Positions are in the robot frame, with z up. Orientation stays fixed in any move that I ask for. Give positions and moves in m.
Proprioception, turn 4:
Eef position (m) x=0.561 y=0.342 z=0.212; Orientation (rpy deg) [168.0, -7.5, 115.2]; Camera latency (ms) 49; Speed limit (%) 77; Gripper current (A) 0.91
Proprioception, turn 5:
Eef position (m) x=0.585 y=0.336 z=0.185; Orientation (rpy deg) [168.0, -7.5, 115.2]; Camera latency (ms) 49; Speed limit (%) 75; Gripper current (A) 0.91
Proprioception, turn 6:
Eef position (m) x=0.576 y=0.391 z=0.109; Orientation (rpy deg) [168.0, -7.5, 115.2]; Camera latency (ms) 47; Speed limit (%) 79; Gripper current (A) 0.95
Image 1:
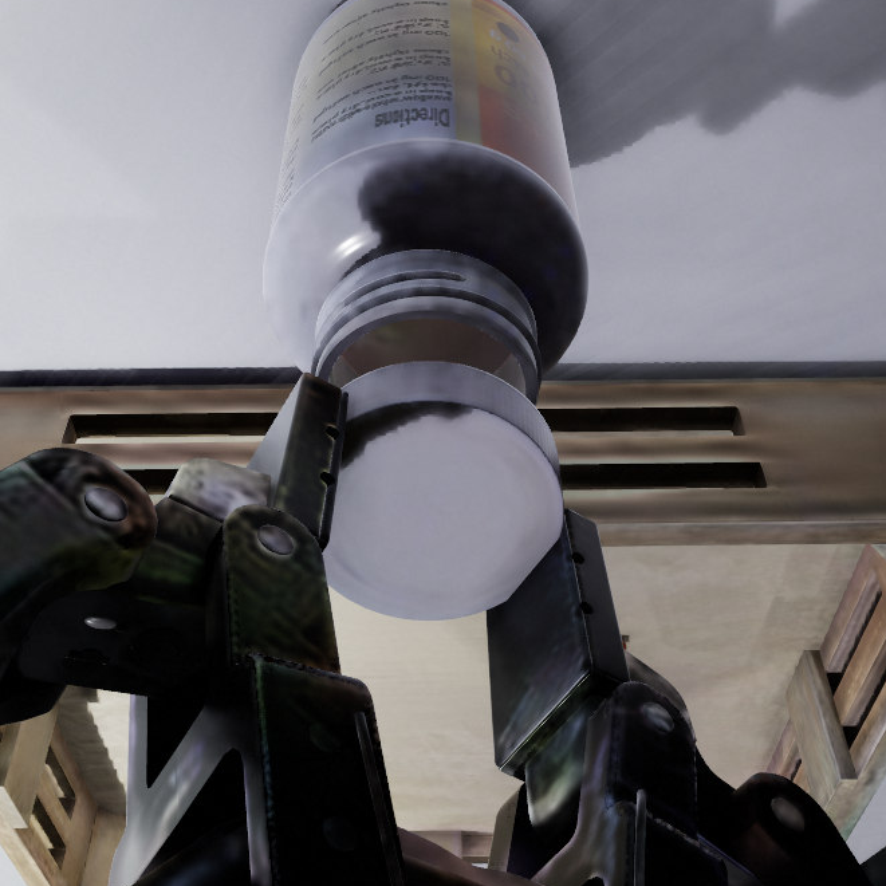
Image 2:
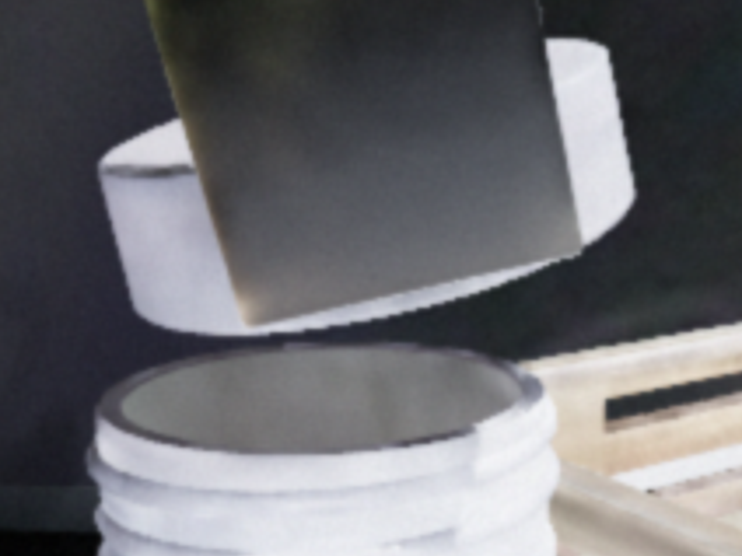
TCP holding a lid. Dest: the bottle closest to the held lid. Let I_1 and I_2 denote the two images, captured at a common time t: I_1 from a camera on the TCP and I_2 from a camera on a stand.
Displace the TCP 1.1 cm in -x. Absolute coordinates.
x=0.565 y=0.391 z=0.109
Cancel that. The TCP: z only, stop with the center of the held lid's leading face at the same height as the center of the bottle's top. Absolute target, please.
x=0.576 y=0.391 z=0.098
